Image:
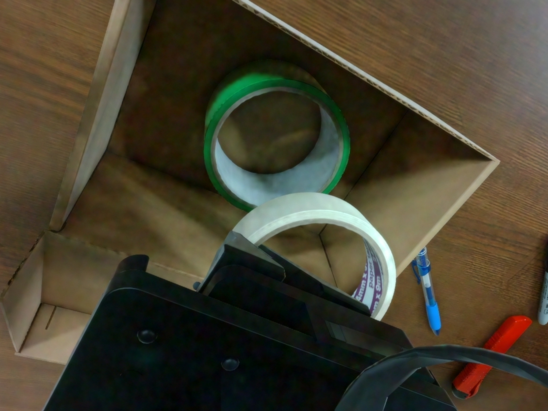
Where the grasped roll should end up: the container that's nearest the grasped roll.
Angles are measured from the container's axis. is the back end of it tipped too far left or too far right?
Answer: right
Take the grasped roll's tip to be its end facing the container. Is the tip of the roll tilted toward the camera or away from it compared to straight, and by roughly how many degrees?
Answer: Away from the camera, 9°
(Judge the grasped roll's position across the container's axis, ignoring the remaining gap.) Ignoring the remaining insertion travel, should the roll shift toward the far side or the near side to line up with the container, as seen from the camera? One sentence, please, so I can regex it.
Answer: It should shift toward the near side.
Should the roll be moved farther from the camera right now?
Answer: No
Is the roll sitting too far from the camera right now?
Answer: Yes
